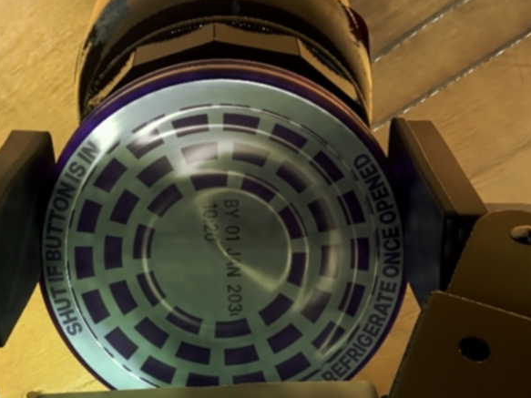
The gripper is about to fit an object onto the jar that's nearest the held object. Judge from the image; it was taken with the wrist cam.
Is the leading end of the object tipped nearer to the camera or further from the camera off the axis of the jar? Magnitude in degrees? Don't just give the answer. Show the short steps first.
Leading end at [221, 240]
10 mm back along its center line: [221, 260]
If it were straight, that would be at [222, 277]
The difference has a component of 15.2 px nearer to the camera
At about 4.37 px/mm, that's 15.2 / 4.37 = 3.5 mm
Its rear end leans asin(3.5 / 10) = 20° that way, so its leading end points further from the camera
Answer: further, 20°

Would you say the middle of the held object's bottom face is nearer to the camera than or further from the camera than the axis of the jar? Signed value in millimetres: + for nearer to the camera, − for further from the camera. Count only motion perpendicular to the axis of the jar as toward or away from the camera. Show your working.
Leading end at [221, 240], jar at [225, 180]
Gap along the axis ≈ 13.8 mm
Pushed straight on, it lands at [220, 195]
Its miss has a component of 15.5 px further from the camera
Scale that way ≈ 4.06 px/mm
Offset = 15.5 / 4.06 = 3.8 mm
Answer: -3.8

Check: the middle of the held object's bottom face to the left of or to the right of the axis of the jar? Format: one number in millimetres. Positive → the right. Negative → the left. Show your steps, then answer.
Leading end at [221, 240], jar at [225, 180]
Gap along the axis ≈ 13.8 mm
Pushed straight on, it lands at [220, 195]
Its miss has a component of 4.5 px to the left
Scale that way ≈ 5.0 px/mm
Offset = 4.5 / 5.0 = 0.9 mm
Answer: -0.9
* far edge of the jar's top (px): [227, 292]
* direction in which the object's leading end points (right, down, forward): [0.04, -0.20, 0.98]
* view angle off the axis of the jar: 35°
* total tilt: 20°
